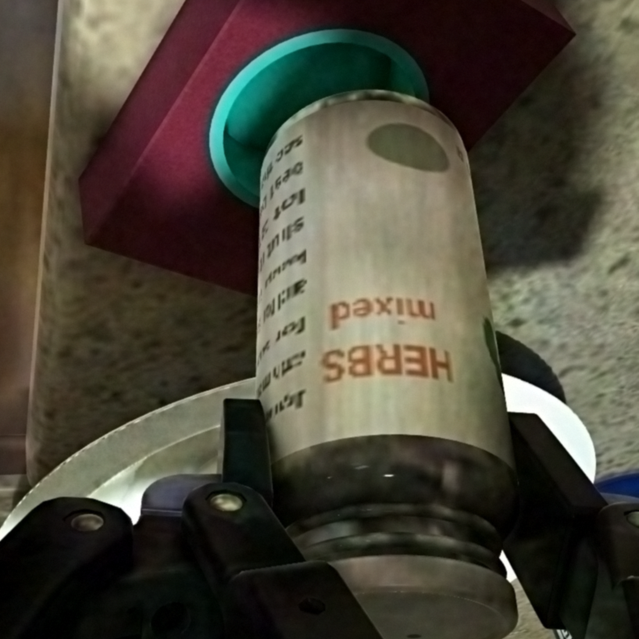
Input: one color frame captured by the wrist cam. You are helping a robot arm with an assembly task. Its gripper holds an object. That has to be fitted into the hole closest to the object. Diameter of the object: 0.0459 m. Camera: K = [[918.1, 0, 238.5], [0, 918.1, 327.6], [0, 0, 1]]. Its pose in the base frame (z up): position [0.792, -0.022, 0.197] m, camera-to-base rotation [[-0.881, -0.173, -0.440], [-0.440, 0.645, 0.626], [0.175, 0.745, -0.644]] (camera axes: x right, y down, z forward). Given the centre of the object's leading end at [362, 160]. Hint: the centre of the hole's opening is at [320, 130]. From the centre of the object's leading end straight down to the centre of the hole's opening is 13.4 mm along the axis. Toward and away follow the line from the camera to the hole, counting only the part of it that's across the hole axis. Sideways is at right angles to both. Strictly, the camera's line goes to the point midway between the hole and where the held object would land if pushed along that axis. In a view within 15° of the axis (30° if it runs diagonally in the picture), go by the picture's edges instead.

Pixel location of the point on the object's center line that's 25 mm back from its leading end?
[367, 245]
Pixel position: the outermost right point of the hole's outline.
[413, 90]
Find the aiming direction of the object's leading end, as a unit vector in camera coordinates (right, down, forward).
[0.03, -0.82, 0.57]
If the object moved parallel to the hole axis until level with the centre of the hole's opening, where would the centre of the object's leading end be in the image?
[347, 124]
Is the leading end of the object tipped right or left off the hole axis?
Right
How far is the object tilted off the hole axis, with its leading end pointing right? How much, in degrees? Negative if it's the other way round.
13
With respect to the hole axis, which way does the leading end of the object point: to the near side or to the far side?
Near side
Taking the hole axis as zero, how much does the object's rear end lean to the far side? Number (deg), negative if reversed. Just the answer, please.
2
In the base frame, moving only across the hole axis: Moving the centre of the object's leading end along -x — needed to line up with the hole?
No
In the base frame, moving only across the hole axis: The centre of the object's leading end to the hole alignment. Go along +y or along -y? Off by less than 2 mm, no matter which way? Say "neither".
+y
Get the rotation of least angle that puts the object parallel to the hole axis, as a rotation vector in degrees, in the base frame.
[11, -8, 0]
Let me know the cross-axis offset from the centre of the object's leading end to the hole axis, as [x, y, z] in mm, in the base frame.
[5.4, 3.7, 0.0]
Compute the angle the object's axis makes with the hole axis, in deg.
13
